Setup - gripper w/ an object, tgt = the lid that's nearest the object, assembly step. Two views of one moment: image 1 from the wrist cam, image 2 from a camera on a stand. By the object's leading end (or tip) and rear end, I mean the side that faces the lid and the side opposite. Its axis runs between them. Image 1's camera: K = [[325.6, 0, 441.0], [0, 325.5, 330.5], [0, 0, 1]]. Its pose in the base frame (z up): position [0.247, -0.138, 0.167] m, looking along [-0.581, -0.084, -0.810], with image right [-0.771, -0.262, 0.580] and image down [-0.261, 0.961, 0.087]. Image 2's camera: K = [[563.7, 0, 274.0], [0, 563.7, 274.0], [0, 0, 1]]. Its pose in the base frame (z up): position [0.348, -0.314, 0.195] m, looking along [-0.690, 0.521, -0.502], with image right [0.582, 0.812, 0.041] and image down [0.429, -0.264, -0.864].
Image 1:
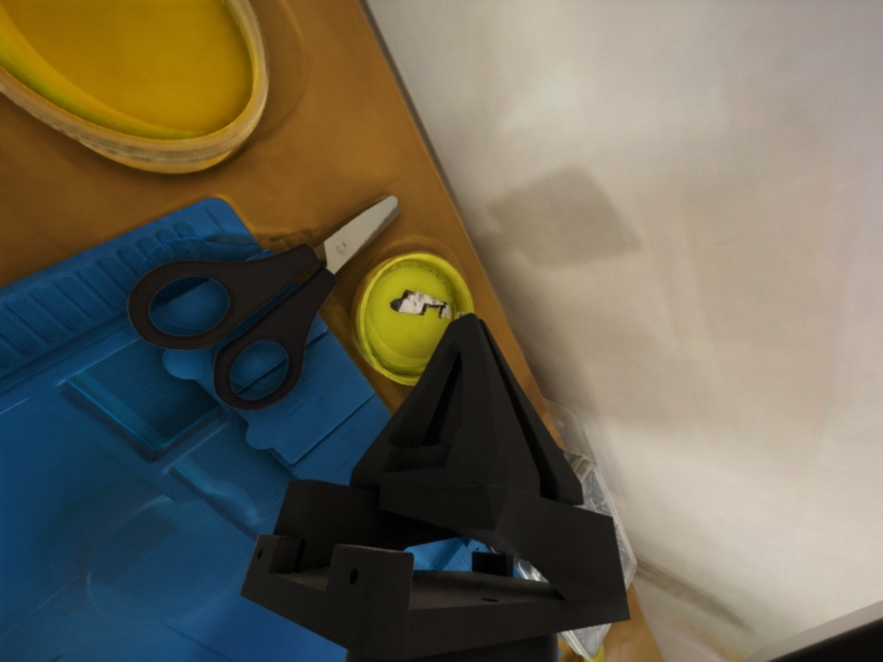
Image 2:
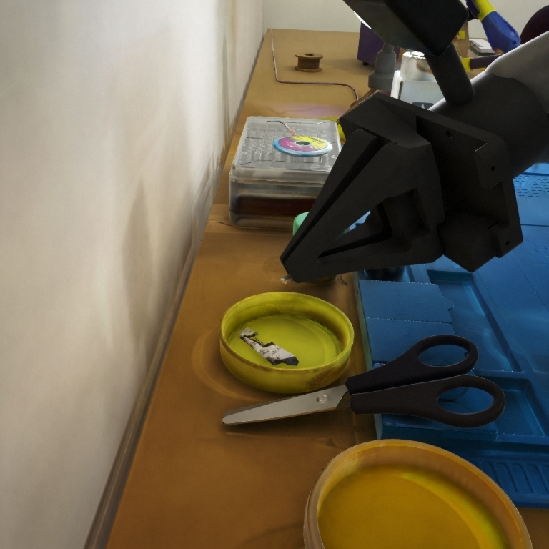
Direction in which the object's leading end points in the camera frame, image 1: [-0.58, -0.10, 0.81]
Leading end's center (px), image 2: [288, 281]
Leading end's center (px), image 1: [457, 320]
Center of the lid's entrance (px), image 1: [424, 319]
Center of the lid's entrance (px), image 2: [286, 327]
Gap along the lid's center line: 30.1 mm

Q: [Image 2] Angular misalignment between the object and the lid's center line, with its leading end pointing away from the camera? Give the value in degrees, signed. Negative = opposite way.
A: -0.8

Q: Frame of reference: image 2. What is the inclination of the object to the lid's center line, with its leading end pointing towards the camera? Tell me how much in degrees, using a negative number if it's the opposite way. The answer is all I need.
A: 0.8
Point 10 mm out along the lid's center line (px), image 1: [434, 320]
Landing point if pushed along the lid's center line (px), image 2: [285, 328]
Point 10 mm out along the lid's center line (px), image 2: [287, 311]

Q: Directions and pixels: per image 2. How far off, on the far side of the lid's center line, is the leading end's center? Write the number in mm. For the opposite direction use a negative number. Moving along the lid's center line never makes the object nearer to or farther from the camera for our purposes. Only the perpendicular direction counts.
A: -1.3

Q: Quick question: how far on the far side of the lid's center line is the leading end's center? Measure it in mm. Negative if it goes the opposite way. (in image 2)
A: -1.3
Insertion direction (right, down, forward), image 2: [-0.04, 0.86, 0.50]
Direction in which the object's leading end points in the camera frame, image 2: [-0.05, 0.87, 0.49]
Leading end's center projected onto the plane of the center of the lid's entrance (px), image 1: [423, 316]

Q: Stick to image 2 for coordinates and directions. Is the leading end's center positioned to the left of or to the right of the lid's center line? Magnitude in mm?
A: 0.5 mm left

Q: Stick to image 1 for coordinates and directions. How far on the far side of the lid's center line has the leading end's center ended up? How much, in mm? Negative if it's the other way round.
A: -0.5
